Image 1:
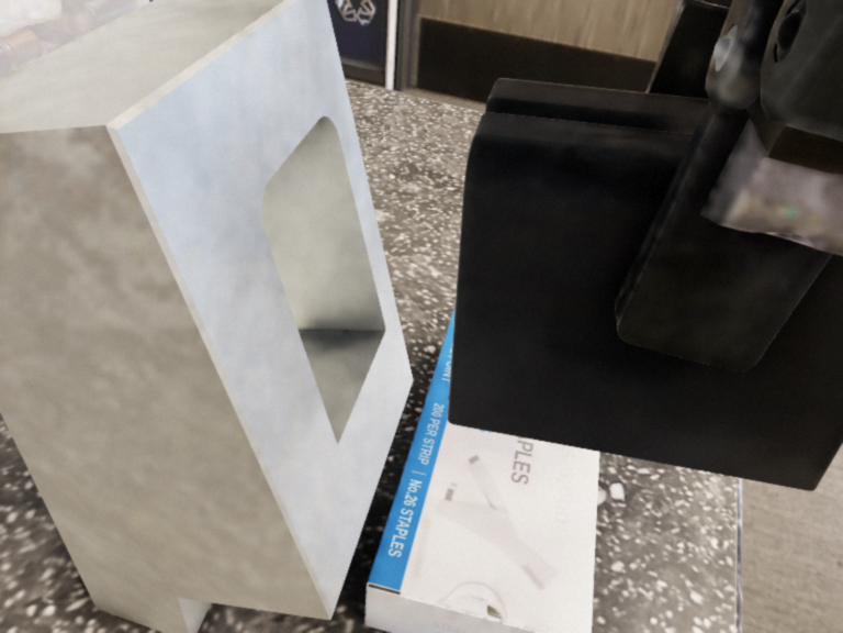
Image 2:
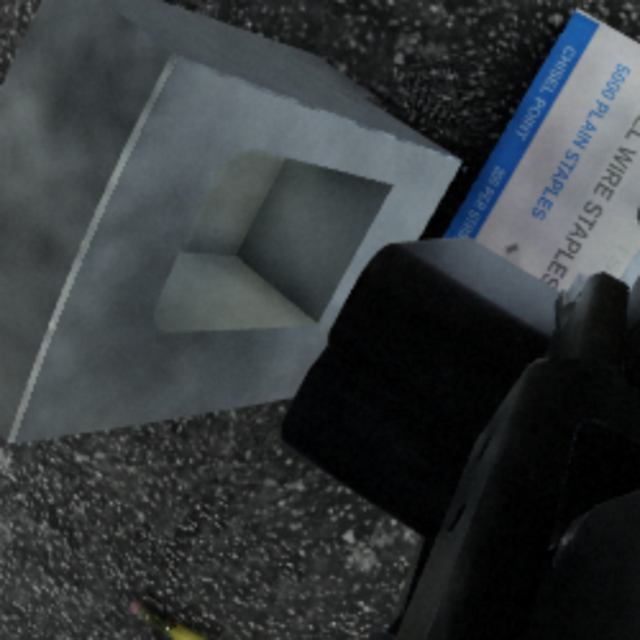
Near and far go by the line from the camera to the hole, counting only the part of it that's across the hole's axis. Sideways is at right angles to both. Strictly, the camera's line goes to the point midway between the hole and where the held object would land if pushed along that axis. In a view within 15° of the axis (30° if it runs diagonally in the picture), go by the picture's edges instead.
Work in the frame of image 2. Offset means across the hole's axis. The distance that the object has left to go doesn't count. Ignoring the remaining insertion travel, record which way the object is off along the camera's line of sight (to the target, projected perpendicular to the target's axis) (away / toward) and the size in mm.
Toward, 5.7 mm
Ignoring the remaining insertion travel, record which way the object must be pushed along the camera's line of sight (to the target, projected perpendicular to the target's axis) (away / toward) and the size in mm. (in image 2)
Away, 5.7 mm
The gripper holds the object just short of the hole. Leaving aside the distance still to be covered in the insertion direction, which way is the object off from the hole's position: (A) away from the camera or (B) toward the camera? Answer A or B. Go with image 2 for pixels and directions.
B
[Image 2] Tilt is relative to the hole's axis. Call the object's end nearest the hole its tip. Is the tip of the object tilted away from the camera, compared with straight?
No
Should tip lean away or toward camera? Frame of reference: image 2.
away
